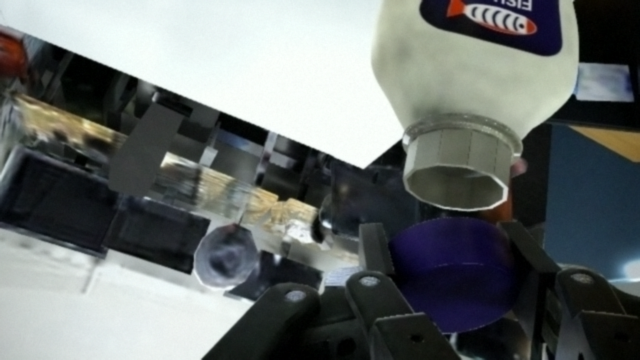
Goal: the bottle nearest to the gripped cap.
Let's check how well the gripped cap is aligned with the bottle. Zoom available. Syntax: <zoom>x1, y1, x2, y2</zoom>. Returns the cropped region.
<zoom>330, 110, 580, 360</zoom>
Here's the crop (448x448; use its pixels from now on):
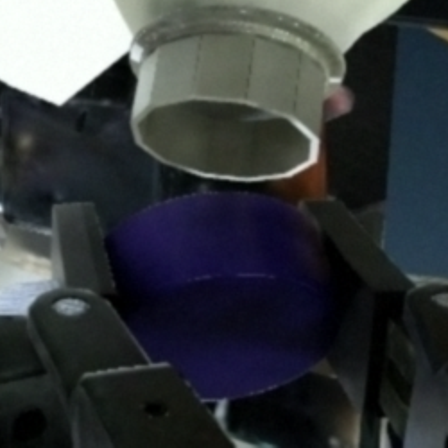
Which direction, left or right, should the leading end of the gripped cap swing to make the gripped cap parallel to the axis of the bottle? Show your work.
Leading end at (202, 262)
10 mm back along its center line: (212, 310)
If it were straight, that would be at (194, 316)
The difference has a component of 16.6 px right
At about 6.01 px/mm, that's 16.6 / 6.01 = 2.8 mm
Its back end leans asin(2.8 / 10) = 16° that way, so its leading end points left
=> Right
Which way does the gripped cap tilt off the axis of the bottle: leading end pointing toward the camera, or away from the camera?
Away
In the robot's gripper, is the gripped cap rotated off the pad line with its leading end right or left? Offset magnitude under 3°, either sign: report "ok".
ok
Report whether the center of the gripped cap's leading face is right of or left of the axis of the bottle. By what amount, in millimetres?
0.4 mm left
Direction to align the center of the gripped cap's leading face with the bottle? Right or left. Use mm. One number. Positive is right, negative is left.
0.4
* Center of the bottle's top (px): (222, 141)
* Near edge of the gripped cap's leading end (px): (201, 188)
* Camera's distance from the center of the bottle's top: 17.4 cm
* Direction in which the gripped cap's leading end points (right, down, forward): [0.01, -0.71, 0.70]
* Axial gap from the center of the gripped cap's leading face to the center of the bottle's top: 24.4 mm
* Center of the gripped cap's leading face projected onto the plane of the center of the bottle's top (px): (220, 141)
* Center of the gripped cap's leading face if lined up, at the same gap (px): (204, 263)
